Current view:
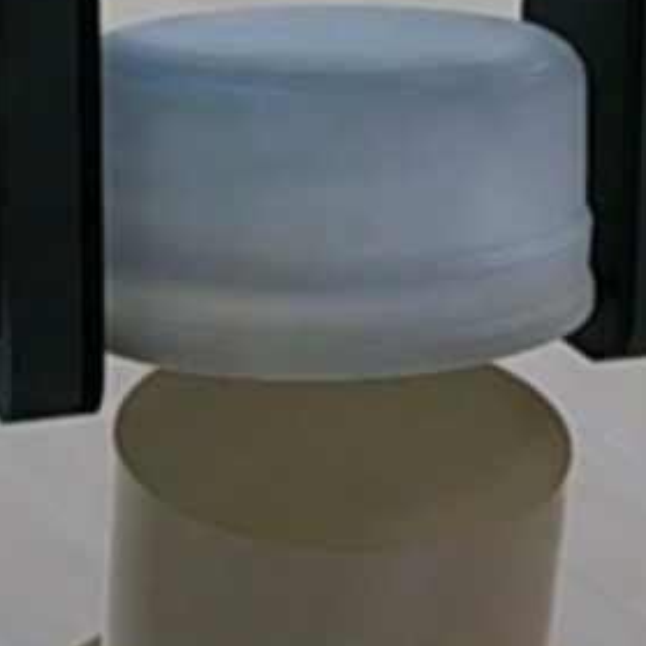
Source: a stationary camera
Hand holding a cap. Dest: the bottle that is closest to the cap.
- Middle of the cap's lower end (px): x=330, y=305
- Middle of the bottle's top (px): x=346, y=431
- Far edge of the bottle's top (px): x=353, y=328
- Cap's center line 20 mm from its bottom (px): x=329, y=52
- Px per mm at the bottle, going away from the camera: 6.3
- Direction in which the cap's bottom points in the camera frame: [-0.02, 0.99, 0.13]
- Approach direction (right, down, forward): [-0.12, 0.94, 0.31]
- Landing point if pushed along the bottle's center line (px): x=322, y=398
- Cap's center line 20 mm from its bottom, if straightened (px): x=349, y=66
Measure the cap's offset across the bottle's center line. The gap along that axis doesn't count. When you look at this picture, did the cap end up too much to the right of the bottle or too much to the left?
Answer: left
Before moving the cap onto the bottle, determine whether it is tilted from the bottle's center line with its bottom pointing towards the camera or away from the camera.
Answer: Towards
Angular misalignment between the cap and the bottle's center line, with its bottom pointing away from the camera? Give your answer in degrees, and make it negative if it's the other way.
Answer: -11.0
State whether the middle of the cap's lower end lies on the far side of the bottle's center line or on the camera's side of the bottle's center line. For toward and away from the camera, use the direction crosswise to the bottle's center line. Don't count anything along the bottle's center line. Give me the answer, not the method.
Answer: Far side
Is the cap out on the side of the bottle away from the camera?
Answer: Yes
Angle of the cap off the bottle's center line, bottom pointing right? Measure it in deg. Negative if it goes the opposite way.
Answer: 4.7
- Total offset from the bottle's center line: 6 mm
